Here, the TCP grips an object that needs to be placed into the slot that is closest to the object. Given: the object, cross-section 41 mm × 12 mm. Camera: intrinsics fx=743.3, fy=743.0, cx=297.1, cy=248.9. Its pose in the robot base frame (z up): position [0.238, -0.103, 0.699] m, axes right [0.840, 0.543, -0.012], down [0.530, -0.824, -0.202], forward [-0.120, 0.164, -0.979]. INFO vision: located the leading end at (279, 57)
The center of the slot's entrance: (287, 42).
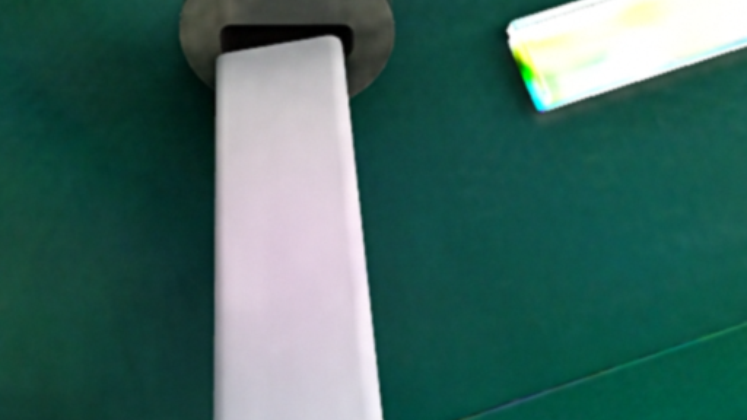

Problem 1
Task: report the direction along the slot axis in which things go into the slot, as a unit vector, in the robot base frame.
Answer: [-0.51, 0.79, -0.33]
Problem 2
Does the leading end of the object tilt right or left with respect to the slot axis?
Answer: left
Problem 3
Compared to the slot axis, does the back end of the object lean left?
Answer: no
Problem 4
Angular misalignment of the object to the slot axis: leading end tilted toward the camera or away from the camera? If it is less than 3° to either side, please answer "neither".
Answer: neither
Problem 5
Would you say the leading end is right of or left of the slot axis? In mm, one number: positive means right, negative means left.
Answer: -2.4
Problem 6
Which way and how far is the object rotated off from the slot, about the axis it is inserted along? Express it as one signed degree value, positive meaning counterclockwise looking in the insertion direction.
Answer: +10°
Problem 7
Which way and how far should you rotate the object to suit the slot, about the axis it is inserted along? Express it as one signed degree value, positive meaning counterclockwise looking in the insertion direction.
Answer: -10°
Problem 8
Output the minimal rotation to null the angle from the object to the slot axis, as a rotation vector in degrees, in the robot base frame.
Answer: [-1, -2, -3]
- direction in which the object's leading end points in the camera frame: [-0.05, -0.87, 0.49]
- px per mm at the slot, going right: 3.0
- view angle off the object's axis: 46°
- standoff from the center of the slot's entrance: 7.5 mm
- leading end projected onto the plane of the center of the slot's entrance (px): (279, 41)
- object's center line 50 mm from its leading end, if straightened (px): (276, 183)
